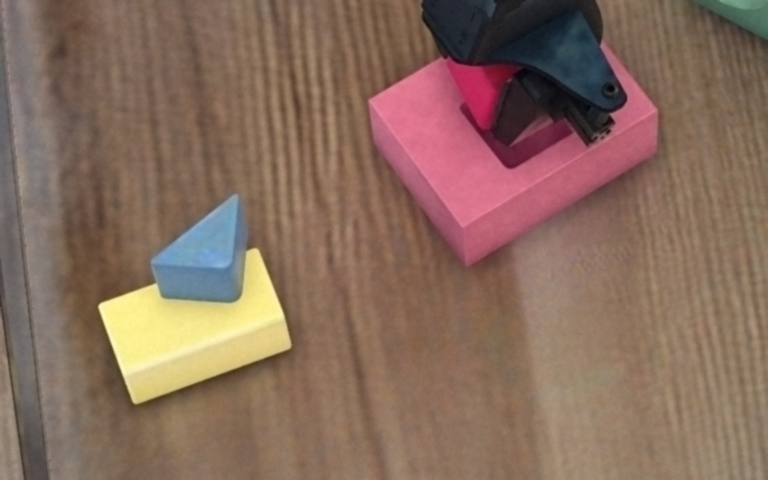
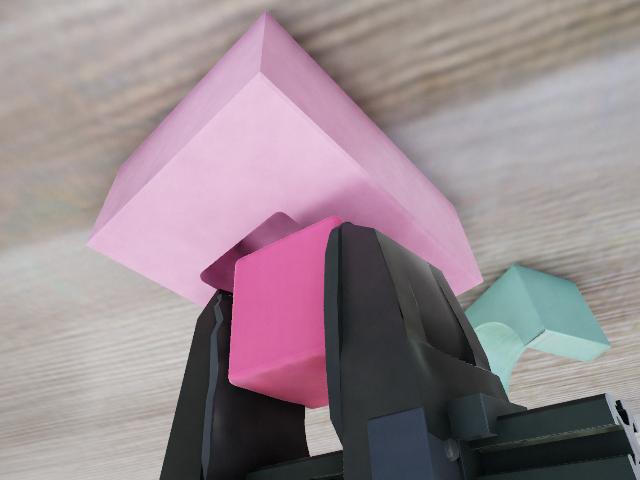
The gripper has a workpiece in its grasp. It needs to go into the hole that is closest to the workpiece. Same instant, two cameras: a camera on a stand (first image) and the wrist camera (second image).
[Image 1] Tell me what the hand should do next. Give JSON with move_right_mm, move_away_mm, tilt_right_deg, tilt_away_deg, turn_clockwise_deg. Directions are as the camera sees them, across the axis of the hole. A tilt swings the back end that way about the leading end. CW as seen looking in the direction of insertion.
{"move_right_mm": 6.8, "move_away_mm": -10.9, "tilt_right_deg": -12, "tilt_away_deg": 2, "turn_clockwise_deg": -7}

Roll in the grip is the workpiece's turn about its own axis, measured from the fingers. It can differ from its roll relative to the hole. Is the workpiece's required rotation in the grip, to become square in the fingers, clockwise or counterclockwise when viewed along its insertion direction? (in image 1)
Counterclockwise

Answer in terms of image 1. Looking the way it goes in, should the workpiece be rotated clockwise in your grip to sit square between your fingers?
No

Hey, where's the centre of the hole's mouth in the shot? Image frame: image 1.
(521, 116)

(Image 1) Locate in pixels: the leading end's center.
(500, 84)

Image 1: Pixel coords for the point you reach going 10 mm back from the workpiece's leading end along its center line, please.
(505, 71)

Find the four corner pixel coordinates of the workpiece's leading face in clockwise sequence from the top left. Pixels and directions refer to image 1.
(444, 63), (520, 36), (556, 105), (479, 133)

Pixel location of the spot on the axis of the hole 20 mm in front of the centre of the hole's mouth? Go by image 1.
(520, 88)

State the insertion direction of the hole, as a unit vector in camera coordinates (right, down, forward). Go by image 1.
[0.06, 0.44, 0.90]

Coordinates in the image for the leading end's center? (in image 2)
(319, 264)

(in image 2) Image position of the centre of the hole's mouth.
(282, 276)

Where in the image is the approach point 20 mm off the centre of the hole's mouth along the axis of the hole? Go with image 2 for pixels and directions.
(282, 341)

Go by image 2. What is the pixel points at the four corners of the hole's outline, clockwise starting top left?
(193, 276), (279, 209), (369, 276), (285, 328)

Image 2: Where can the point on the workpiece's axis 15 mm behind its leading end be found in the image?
(322, 321)

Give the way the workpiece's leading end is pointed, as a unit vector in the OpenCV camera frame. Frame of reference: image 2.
[-0.05, -0.83, 0.56]

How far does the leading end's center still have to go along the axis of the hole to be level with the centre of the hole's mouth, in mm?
4.3 mm

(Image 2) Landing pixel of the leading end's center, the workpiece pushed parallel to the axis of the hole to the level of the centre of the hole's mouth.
(318, 251)

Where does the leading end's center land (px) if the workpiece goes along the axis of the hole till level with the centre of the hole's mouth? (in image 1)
(500, 90)

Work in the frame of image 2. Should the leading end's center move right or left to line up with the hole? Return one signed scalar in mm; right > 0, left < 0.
-9.1
